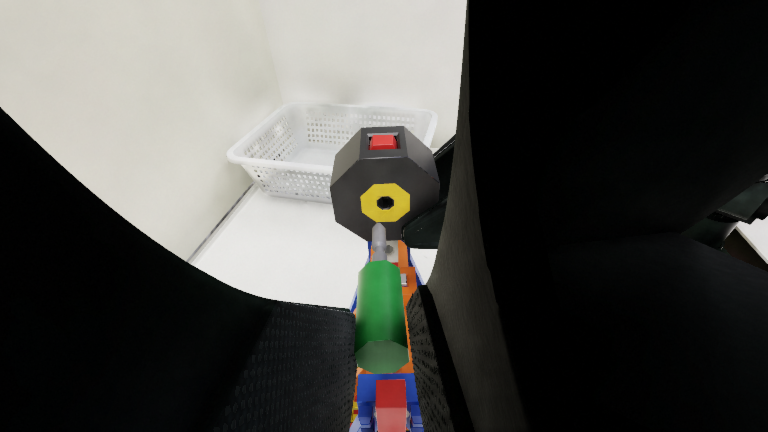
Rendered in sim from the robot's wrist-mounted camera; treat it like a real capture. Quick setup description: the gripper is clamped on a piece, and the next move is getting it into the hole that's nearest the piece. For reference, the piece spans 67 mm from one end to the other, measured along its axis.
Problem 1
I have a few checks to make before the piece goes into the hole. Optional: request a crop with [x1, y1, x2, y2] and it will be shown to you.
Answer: [320, 160, 450, 290]
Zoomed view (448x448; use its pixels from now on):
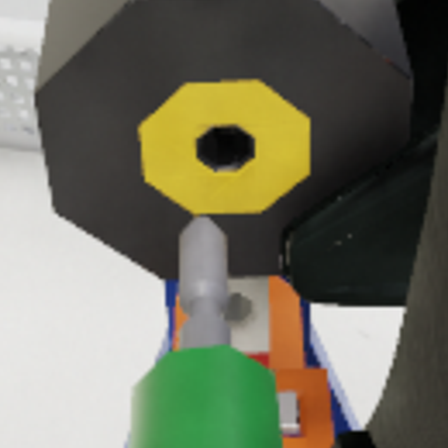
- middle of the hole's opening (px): (225, 150)
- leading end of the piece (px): (202, 224)
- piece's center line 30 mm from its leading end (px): (206, 379)
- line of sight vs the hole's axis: 39 deg
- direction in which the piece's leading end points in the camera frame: [-0.03, -0.53, 0.85]
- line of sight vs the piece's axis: 34 deg
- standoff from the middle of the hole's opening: 8 mm
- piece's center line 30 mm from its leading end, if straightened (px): (205, 408)
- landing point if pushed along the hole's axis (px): (201, 186)

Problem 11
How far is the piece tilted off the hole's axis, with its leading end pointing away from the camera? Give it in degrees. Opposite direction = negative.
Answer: 9

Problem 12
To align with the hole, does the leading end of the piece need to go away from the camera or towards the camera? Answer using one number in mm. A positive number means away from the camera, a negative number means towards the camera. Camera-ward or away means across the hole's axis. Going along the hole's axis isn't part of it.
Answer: -6

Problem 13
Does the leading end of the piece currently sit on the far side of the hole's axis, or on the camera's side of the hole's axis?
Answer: far side
